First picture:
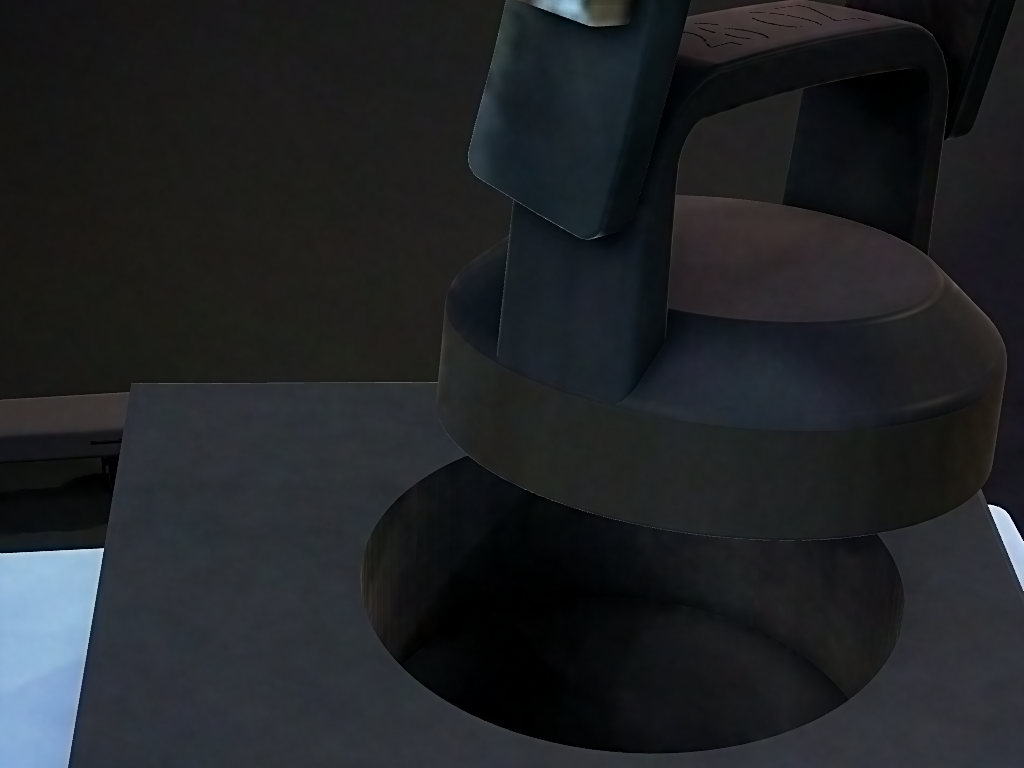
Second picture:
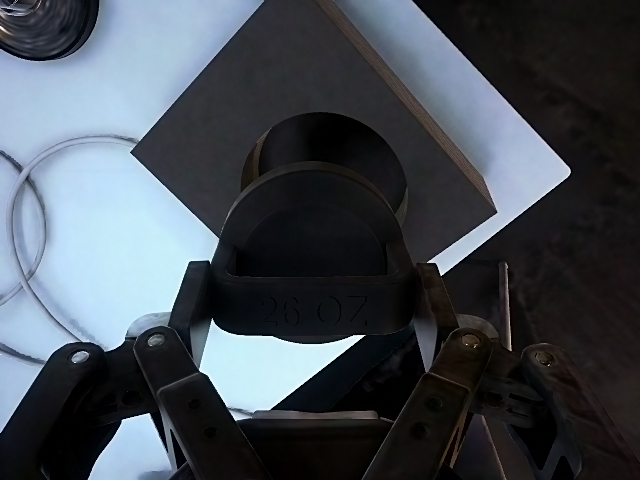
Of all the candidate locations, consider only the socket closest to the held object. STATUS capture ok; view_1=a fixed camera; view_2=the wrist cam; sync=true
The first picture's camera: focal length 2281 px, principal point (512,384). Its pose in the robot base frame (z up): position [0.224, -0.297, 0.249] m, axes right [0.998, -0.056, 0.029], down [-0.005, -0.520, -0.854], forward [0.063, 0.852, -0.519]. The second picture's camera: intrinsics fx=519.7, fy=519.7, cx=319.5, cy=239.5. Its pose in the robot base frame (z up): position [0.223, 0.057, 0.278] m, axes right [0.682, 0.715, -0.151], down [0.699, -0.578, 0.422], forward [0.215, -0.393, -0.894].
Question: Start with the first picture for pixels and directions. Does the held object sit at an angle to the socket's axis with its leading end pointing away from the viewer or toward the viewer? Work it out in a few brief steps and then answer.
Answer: If it were straight, the held object would be seen about 58° from end-on
It's seen about 69° from end-on
Its rear end leans 69 - 58 = 11° away from the viewer, so its leading end points toward the viewer
Answer: toward

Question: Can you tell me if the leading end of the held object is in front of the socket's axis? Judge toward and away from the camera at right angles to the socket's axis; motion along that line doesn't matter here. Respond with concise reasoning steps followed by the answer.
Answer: The first picture: leading end at (712,425), socket at (631,575)
The second picture: leading end at (311,248), socket at (322,197)
Let g be the gap along the axis, d the offset away from the first picture's camera, and s the offset to the right in the first picture
s ≈ 9.7 mm
In the first picture it looks 21.3 mm out along the axis: 0.81 g + 0.59 d - 0.01 s = 21.3
In the second picture it looks 22.0 mm out along the axis: 0.38 g - 0.77 d + 0.52 s = 22.0
Solving: g = 31.2 mm, d = -6.6 mm
Answer: yes

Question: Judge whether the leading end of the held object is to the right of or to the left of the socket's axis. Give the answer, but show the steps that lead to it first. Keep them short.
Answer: Leading end at (712,425), socket at (631,575)
Gap along the axis ≈ 31.3 mm
Pushed straight in, it lands at (695,608)
Its miss has a component of 66.6 px to the right
Scale that way ≈ 6.89 px/mm
Offset = 66.6 / 6.89 = 9.7 mm
Answer: right
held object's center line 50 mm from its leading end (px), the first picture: (753,67)
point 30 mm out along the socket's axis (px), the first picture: (643,402)
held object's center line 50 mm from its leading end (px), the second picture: (312,302)
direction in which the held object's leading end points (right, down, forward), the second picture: [-0.02, -0.35, 0.94]
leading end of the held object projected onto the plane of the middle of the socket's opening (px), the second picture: (322,220)

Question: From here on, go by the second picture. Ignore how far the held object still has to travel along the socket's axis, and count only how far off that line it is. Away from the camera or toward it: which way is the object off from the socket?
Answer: away

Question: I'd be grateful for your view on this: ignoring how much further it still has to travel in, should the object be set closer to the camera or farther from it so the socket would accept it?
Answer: closer
